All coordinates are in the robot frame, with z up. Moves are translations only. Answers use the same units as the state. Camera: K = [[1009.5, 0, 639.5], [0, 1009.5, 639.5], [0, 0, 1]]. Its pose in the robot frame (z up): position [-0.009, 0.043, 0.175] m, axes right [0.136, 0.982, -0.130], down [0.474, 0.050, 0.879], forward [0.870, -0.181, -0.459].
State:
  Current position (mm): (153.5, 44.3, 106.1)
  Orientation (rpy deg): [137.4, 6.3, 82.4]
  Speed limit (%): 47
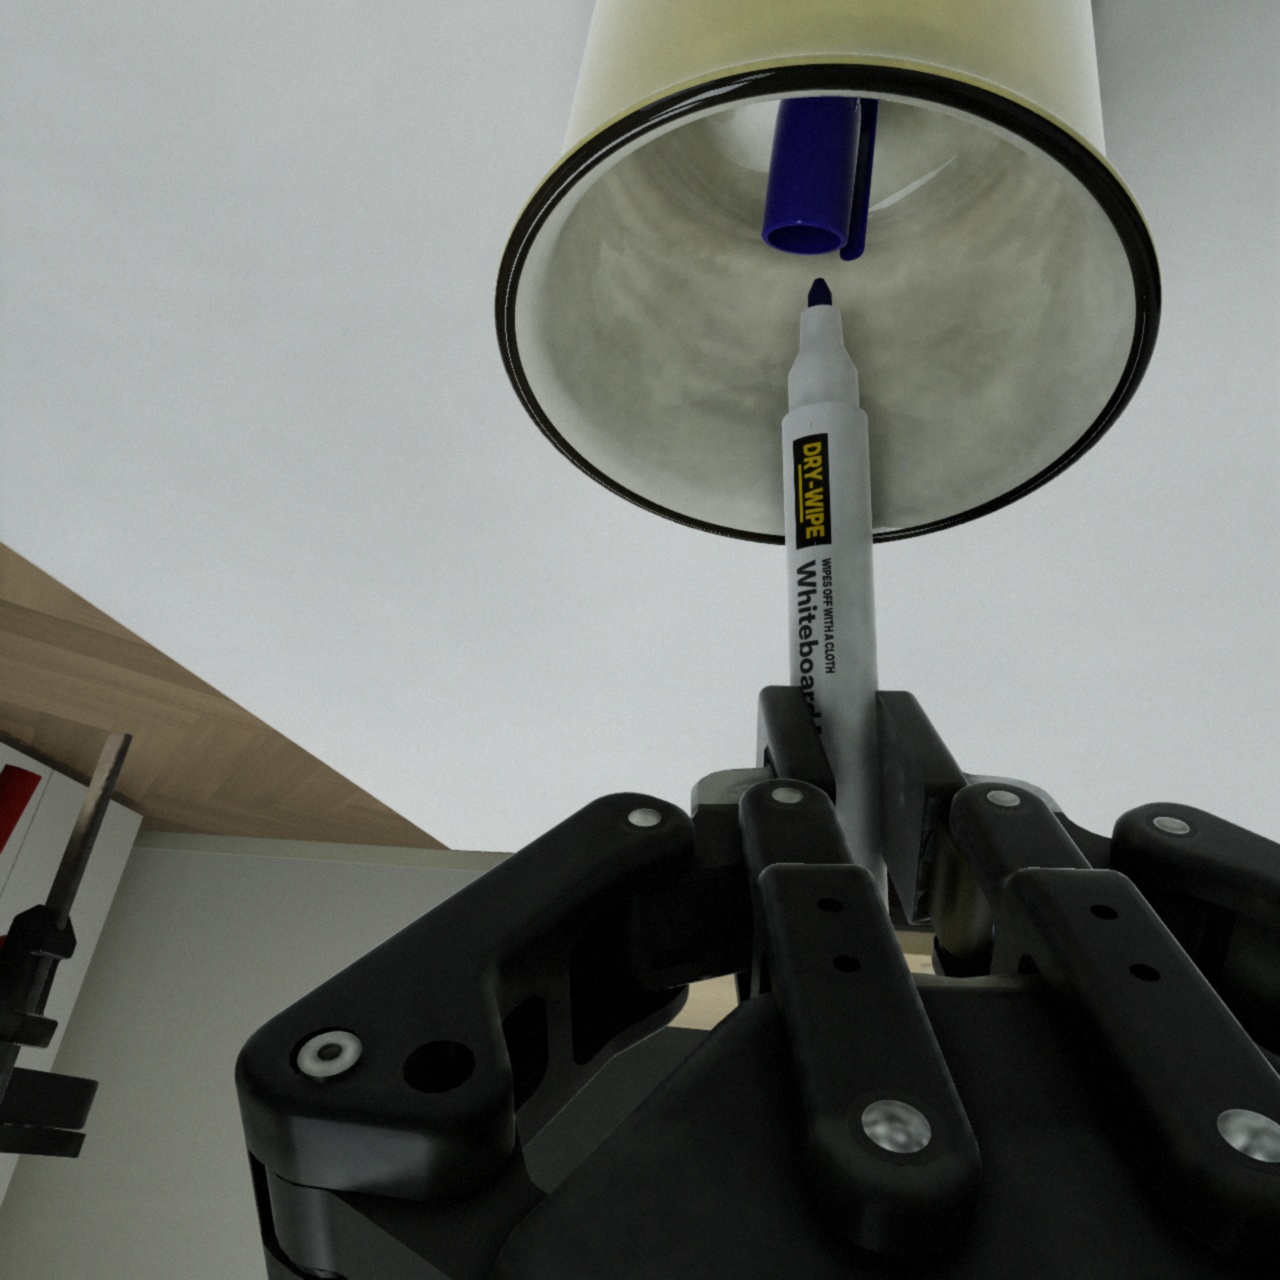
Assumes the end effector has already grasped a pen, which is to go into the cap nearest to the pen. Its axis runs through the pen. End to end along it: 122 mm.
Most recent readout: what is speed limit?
47%
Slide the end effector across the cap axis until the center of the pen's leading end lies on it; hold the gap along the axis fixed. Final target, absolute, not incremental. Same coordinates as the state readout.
(149.2, 41.0, 108.2)
